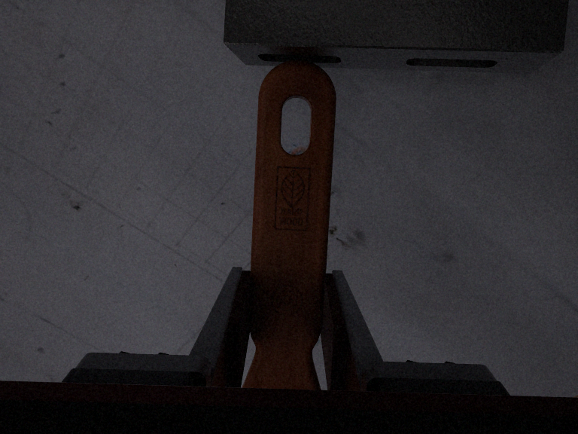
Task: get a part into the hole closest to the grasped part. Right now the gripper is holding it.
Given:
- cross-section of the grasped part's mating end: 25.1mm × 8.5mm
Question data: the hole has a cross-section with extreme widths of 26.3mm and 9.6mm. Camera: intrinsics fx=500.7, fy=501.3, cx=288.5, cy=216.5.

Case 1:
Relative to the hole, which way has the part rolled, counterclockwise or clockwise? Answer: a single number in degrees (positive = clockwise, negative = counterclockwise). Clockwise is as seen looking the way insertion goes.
10

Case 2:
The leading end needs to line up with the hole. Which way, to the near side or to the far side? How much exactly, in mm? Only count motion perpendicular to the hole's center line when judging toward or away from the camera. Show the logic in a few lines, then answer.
Leading end at (299, 60), hole at (299, 58)
Gap along the axis ≈ 0.2 mm
Pushed straight in, it lands at (299, 60)
Its miss has a component of 1.2 px to the far side
Scale that way ≈ 0.74 px/mm
Offset = 1.2 / 0.74 = 1.6 mm
Final answer: near side, 1.6 mm

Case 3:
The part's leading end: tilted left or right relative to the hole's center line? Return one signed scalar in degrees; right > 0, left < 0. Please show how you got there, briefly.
Leading end at (299, 60)
50 mm back along its center line: (291, 215)
If it were straight, that would be at (289, 215)
The difference has a component of 1.8 px right
At about 3.03 px/mm, that's 1.8 / 3.03 = 0.6 mm
Its tail end leans asin(0.6 / 50) = 1° that way, so its leading end points left
Final answer: -1
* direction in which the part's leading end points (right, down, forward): [0.05, -0.99, -0.11]
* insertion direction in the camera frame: [0.06, -0.99, -0.08]
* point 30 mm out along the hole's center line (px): (293, 153)
